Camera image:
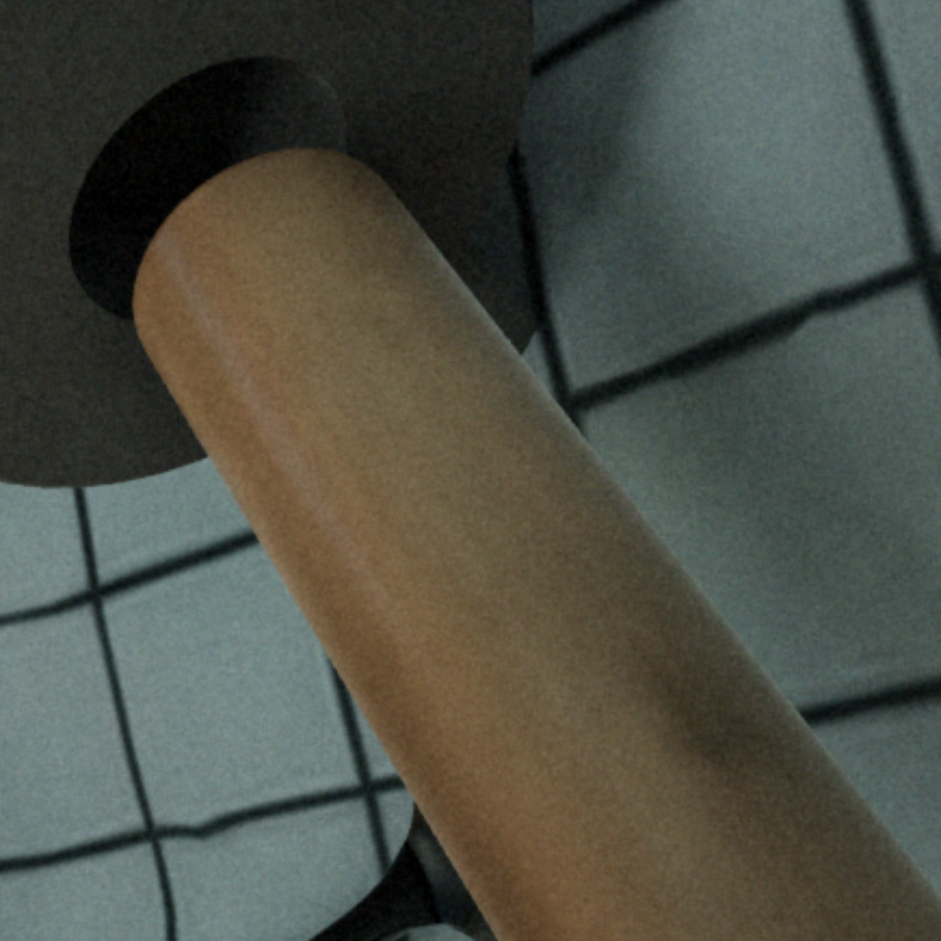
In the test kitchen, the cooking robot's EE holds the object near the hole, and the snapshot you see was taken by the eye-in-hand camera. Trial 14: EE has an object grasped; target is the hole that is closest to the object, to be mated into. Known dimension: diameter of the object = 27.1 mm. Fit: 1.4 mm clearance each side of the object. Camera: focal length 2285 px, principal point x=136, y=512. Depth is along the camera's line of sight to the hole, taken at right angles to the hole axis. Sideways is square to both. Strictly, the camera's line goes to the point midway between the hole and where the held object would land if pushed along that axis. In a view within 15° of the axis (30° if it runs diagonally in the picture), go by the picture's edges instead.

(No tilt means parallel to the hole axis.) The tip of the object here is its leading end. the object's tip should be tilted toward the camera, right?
yes
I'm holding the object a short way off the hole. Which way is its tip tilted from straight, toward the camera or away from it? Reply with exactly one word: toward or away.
away
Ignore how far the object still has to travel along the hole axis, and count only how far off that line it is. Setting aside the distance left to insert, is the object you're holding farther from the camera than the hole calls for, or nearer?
Farther
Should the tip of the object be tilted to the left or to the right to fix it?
The tip should be tilted to the left.
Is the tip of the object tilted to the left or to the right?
The tip is tilted to the right.
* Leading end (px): x=263, y=265
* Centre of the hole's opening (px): x=210, y=194
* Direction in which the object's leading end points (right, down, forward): [-0.36, -0.65, 0.67]
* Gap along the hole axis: 7 mm
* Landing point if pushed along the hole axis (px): x=225, y=221
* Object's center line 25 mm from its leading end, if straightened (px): x=407, y=434
